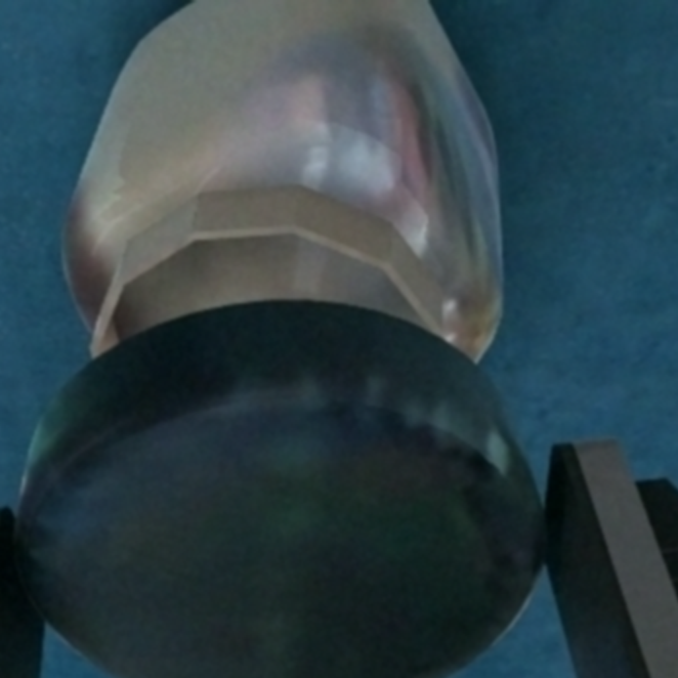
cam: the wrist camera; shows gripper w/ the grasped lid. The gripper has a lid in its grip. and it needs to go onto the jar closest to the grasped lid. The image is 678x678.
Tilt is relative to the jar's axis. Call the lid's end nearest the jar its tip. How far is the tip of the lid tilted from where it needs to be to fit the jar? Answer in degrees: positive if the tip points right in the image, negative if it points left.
-7°
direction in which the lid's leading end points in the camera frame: [0.01, -0.74, 0.67]
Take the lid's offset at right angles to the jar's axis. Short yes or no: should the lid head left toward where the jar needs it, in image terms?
Yes
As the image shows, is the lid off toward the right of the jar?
Yes
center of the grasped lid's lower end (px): (274, 505)
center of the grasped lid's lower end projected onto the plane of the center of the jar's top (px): (298, 294)
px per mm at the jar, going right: 5.8
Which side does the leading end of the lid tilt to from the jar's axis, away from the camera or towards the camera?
away
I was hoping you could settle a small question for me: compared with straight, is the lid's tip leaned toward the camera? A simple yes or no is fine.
No
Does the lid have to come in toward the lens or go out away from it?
out
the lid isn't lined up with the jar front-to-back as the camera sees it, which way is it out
forward, toward the camera
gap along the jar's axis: 45.3 mm
